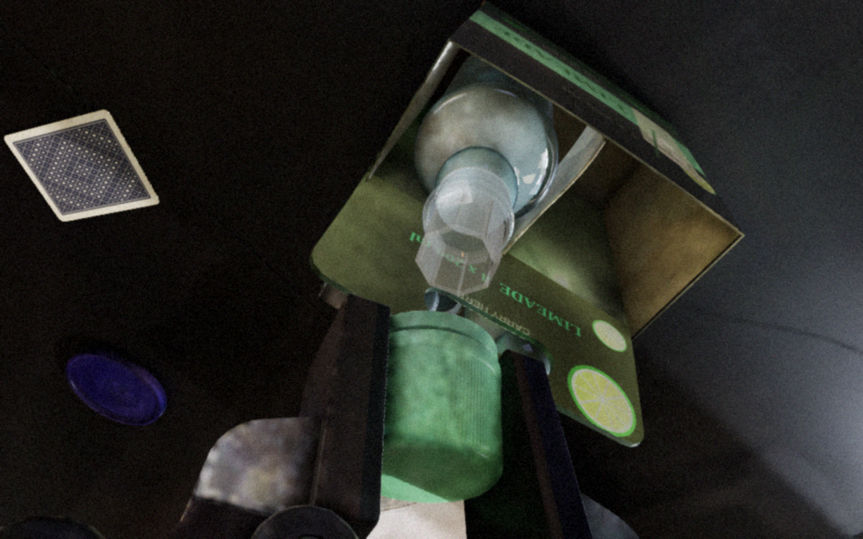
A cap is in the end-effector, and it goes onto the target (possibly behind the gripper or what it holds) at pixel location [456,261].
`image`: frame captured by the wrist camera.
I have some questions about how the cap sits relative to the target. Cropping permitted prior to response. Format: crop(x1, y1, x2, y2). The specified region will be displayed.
crop(180, 99, 620, 539)
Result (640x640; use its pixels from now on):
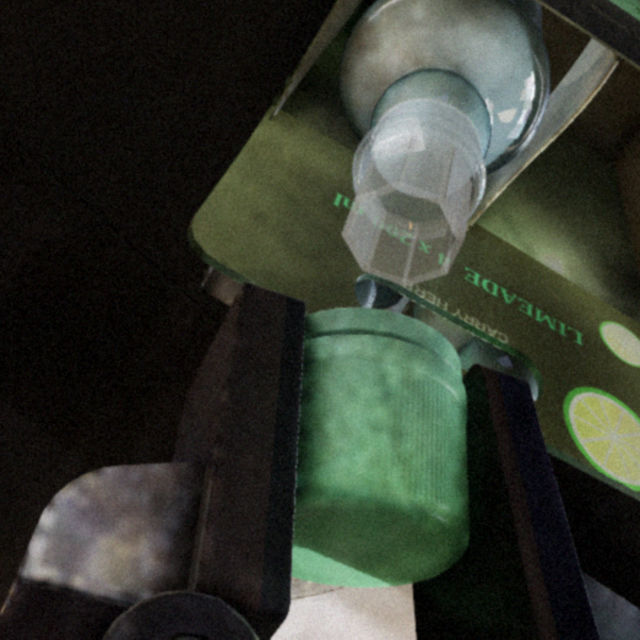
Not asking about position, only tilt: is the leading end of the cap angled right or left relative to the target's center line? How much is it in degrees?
10 degrees left
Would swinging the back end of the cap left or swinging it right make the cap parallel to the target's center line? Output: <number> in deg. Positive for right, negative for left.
-10
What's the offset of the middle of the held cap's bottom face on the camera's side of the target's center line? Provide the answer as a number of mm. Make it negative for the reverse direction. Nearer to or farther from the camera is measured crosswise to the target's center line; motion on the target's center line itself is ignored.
2.0
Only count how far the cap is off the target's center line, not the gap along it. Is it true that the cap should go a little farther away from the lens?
Yes
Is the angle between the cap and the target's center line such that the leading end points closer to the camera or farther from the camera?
Closer
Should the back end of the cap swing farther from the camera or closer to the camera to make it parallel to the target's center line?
Closer
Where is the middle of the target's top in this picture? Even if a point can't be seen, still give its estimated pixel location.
(401, 236)
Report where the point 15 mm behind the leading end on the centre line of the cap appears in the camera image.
(354, 480)
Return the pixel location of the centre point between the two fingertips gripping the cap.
(356, 383)
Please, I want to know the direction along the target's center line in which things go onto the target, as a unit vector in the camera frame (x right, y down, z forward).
[0.18, -0.55, 0.82]
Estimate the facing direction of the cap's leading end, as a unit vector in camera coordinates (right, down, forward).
[0.05, -0.72, 0.70]
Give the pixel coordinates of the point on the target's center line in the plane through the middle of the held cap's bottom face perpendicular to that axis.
(362, 380)
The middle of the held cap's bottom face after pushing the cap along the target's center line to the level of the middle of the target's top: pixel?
(401, 225)
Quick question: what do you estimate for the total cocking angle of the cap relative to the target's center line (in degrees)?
14
